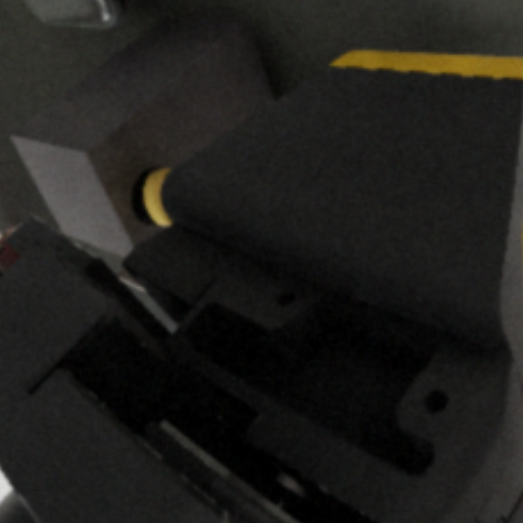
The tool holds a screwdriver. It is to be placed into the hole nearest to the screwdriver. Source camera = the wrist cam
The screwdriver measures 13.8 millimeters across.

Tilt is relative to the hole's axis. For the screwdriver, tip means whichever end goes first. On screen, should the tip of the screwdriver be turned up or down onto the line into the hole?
up

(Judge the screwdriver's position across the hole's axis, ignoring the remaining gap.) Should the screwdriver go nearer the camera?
No

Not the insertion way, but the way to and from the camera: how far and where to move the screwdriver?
2.7 mm farther from the camera
